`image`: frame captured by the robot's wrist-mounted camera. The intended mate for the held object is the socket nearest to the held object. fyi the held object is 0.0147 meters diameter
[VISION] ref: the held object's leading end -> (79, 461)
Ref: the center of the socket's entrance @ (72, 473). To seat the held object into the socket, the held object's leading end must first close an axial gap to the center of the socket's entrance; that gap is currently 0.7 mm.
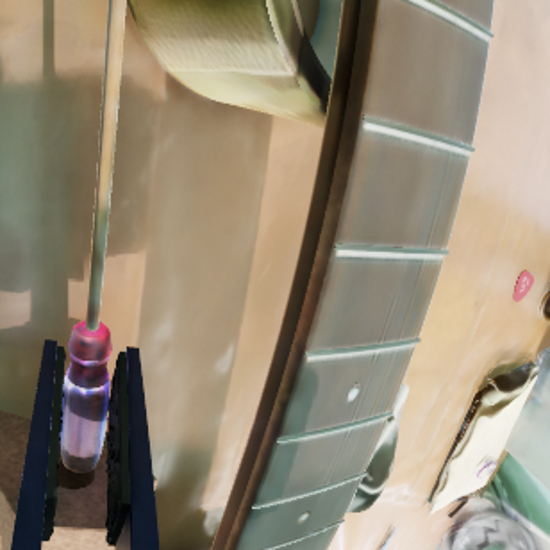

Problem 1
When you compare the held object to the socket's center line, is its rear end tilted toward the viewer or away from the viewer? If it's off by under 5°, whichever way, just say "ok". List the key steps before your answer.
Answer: Leading end at (79, 461)
50 mm back along its center line: (90, 347)
If it were straight, that would be at (86, 336)
The difference has a component of 10.2 px toward the viewer
At about 1.62 px/mm, that's 10.2 / 1.62 = 6.3 mm
Its rear end leans asin(6.3 / 50) = 7° that way, so its leading end points away from the viewer
Final answer: Toward
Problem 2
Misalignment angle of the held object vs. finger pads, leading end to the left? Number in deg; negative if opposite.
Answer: -2
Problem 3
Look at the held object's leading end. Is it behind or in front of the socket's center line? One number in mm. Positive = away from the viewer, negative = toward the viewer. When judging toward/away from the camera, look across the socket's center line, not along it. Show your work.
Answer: Leading end at (79, 461), socket at (72, 473)
Gap along the axis ≈ 0.7 mm
Pushed straight in, it lands at (79, 463)
Its miss has a component of 10.6 px away from the viewer
Scale that way ≈ 1.91 px/mm
Offset = 10.6 / 1.91 = 5.5 mm
Final answer: 5.5
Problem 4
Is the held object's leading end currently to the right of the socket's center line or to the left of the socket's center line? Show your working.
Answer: Leading end at (79, 461), socket at (72, 473)
Gap along the axis ≈ 0.7 mm
Pushed straight in, it lands at (79, 463)
Its miss has a component of 6.4 px to the right
Scale that way ≈ 2.86 px/mm
Offset = 6.4 / 2.86 = 2.2 mm
Final answer: Right
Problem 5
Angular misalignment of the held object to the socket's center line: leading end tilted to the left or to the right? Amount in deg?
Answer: 1° left
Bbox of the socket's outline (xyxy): [50, 459, 95, 489]
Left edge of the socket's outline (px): (50, 472)
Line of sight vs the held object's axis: 42°
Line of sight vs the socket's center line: 48°
